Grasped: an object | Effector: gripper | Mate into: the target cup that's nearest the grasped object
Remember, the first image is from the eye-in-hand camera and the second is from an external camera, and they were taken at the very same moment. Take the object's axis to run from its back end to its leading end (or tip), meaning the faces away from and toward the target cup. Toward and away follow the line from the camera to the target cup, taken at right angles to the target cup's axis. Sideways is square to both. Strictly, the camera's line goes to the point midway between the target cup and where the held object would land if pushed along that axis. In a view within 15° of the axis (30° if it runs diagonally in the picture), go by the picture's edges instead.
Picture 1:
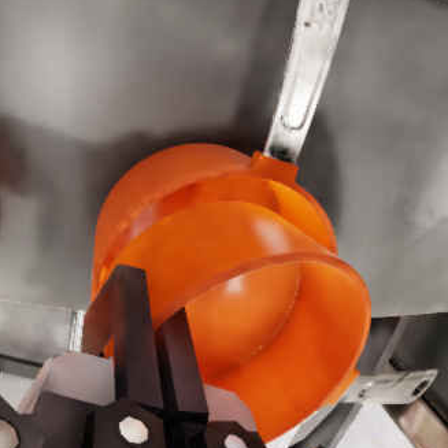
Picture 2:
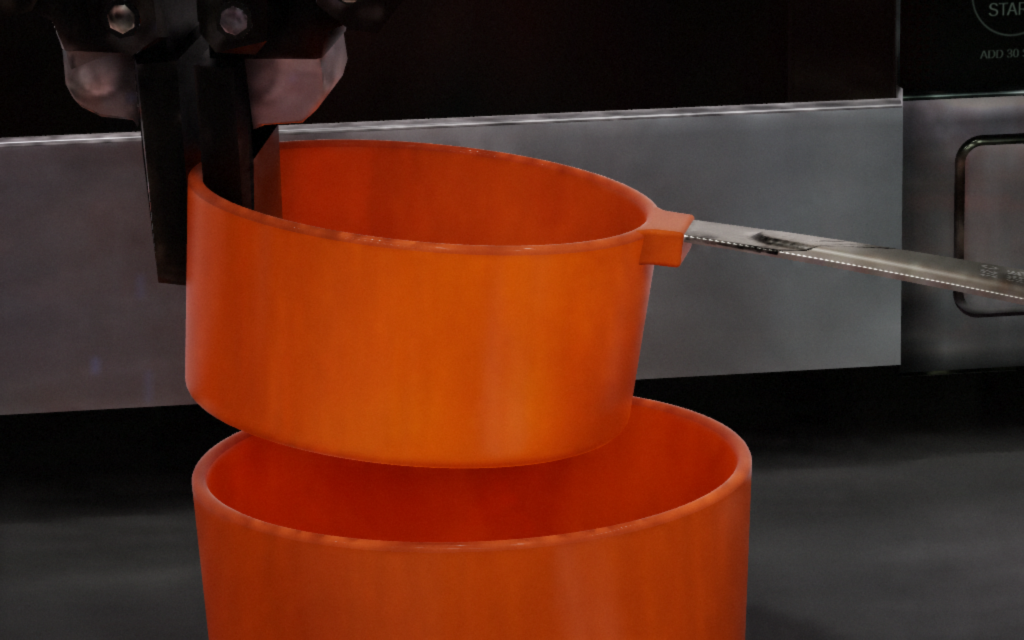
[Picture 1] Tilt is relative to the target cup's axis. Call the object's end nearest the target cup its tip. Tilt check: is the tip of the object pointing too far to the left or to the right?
left
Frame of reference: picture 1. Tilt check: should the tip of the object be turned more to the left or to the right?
right
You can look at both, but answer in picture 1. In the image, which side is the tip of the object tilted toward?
Left
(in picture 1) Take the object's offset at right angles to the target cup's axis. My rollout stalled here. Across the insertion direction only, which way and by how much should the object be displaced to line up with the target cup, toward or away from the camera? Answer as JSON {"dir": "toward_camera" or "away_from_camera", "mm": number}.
{"dir": "away_from_camera", "mm": 7.5}
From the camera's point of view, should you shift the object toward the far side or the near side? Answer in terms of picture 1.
The far side
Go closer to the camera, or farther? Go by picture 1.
Farther.
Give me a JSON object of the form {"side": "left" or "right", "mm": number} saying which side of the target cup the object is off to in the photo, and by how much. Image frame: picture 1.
{"side": "left", "mm": 6.5}
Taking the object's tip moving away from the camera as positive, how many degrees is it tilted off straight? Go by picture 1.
-5°
